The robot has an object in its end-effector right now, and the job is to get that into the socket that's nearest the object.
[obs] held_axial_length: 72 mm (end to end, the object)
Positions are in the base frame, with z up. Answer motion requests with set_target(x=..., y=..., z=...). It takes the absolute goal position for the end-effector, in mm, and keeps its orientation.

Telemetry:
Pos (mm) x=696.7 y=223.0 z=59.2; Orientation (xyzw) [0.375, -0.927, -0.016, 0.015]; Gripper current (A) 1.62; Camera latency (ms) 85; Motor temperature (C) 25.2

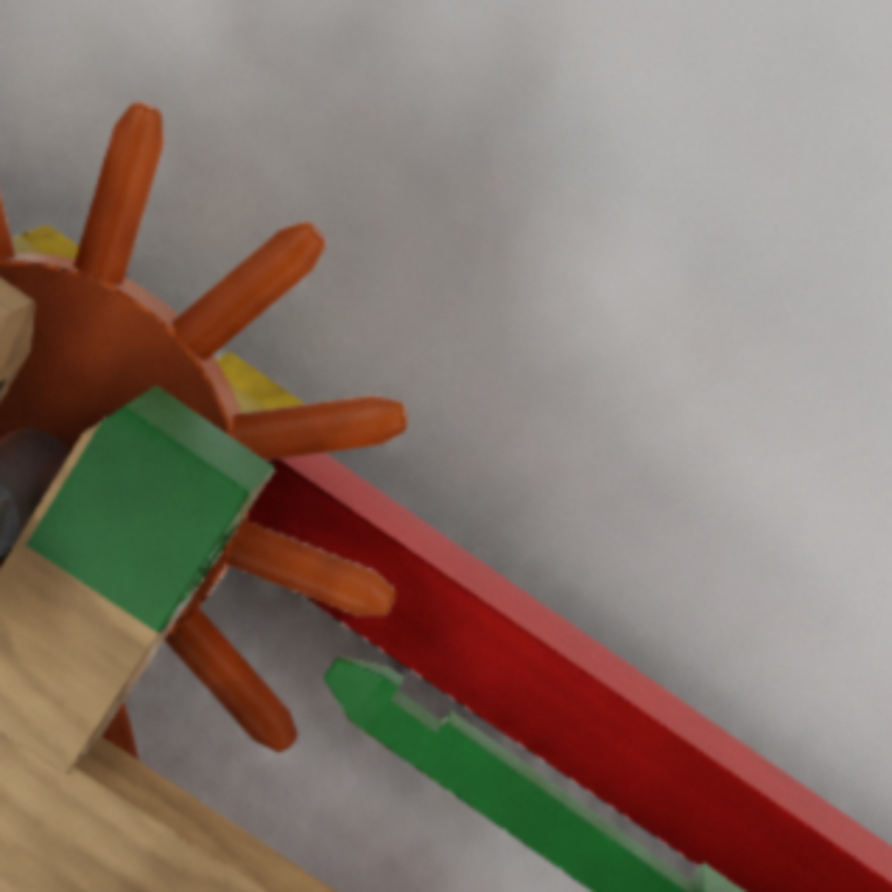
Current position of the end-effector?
x=696.7 y=223.0 z=59.2
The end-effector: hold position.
set_target(x=696.7, y=223.0, z=59.2)
